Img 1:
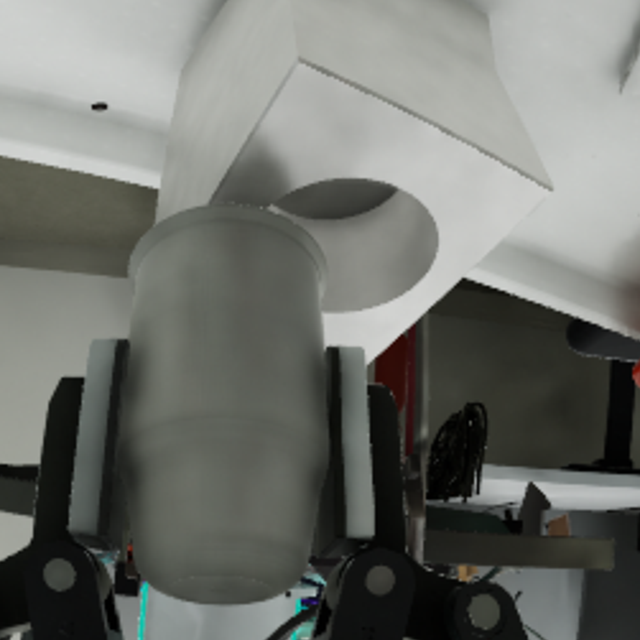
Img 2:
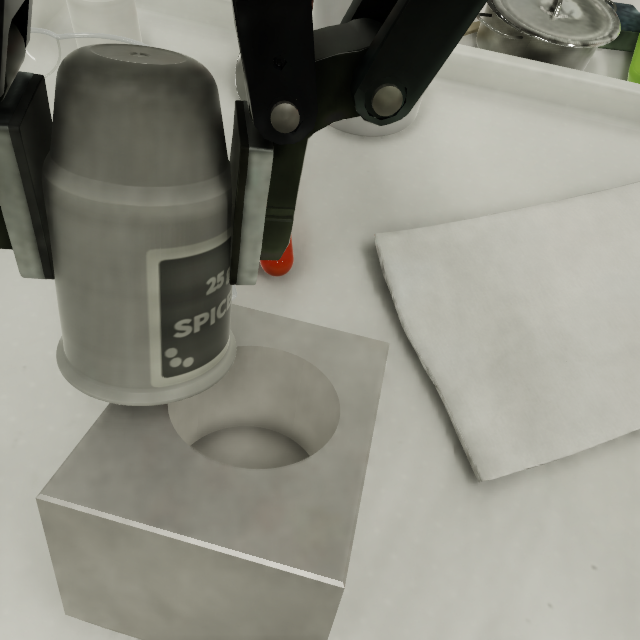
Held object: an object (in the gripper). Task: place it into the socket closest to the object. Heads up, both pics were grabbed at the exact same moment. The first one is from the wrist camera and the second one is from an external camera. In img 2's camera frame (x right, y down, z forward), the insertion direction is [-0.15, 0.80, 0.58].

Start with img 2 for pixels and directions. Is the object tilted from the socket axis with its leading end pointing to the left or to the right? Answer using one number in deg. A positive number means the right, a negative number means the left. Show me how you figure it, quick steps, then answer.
Leading end at [150, 351]
50 mm back along its center line: [143, 167]
If it were straight, that would be at [142, 169]
The difference has a component of 0.5 px to the right
At about 4.95 px/mm, that's 0.5 / 4.95 = 0.1 mm
Its tail end leans asin(0.1 / 50) = 0° that way
Final answer: 0
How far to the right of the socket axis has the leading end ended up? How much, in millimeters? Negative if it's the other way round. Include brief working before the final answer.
Leading end at [150, 351], socket at [256, 399]
Gap along the axis ≈ 13.4 mm
Pushed straight in, it lands at [152, 389]
Its miss has a component of 104.4 px to the left
Scale that way ≈ 3.64 px/mm
Offset = 104.4 / 3.64 = 28.7 mm
Final answer: -28.7
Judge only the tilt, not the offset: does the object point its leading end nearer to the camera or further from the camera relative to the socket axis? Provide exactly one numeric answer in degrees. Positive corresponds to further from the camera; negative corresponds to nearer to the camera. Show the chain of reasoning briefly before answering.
Leading end at [150, 351]
50 mm back along its center line: [143, 167]
If it were straight, that would be at [142, 169]
The difference has a component of 2.7 px further from the camera
At about 1.86 px/mm, that's 2.7 / 1.86 = 1.5 mm
Its tail end leans asin(1.5 / 50) = 2° that way, so its leading end points nearer to the camera
Final answer: -2
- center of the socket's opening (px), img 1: [343, 252]
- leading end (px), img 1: [228, 273]
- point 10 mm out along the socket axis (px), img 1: [347, 282]
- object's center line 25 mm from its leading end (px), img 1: [226, 363]
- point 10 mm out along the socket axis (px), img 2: [259, 373]
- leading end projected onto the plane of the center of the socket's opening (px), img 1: [229, 231]
